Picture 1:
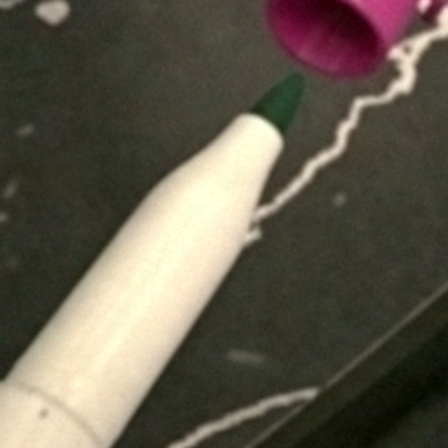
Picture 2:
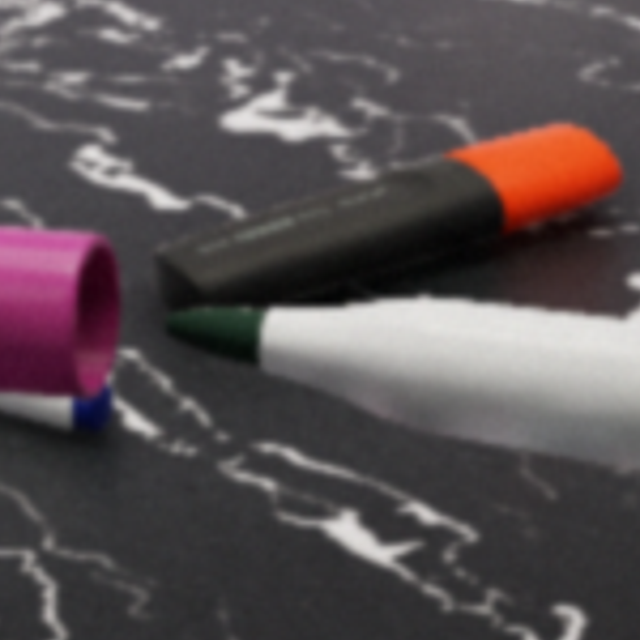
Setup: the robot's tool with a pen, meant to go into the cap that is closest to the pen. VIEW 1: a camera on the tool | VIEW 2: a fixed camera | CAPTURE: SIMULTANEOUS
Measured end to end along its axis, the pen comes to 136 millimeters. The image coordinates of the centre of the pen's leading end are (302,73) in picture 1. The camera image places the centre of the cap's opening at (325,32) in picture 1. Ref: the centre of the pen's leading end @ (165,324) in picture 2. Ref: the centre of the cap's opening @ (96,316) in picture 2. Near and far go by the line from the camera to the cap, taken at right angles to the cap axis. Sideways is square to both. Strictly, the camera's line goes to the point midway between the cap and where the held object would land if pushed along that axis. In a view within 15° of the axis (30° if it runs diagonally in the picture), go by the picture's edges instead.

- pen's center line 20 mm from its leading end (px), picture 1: (169,257)
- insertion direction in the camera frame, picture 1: [0.36, -0.69, 0.63]
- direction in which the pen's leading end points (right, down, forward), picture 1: [0.43, -0.67, 0.60]
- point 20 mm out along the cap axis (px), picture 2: (408,342)
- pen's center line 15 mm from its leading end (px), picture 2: (398,359)
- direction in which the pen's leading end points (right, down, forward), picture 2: [-0.90, -0.07, 0.44]
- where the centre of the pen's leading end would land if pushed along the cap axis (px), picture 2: (97,318)
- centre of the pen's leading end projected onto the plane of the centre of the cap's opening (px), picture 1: (325,34)
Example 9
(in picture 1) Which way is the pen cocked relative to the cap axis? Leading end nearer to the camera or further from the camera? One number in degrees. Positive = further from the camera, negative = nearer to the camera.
-2
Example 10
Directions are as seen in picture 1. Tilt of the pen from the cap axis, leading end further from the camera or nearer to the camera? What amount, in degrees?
nearer, 2 degrees
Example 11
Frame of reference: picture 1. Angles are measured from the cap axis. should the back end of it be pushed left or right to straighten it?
right
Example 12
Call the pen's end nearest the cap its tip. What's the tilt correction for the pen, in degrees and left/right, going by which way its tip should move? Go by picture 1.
4° left
